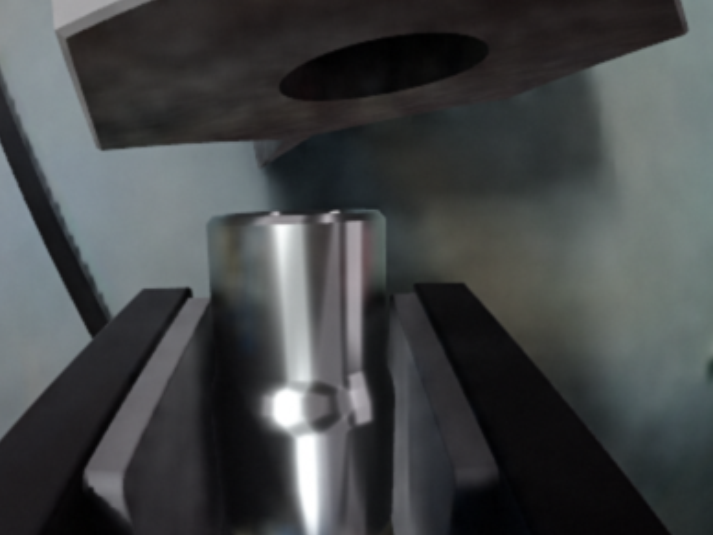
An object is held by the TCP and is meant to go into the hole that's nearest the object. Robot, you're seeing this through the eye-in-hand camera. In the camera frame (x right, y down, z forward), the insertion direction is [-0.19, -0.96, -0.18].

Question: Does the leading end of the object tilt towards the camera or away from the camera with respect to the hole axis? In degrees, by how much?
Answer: towards, 3°
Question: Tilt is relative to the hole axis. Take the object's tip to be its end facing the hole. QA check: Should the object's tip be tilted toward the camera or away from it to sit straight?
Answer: The tip should be tilted 3° away from the camera.
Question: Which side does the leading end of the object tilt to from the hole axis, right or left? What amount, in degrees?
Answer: right, 10°
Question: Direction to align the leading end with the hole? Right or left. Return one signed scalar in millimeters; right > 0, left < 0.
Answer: 12.9
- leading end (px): (295, 212)
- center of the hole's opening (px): (384, 70)
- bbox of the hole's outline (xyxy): [278, 32, 489, 100]
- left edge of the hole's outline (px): (279, 91)
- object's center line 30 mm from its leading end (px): (305, 459)
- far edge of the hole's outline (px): (380, 94)
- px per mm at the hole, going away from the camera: 2.4
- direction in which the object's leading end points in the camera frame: [-0.02, -0.97, -0.24]
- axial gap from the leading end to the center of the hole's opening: 14.0 mm
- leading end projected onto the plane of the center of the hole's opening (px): (271, 92)
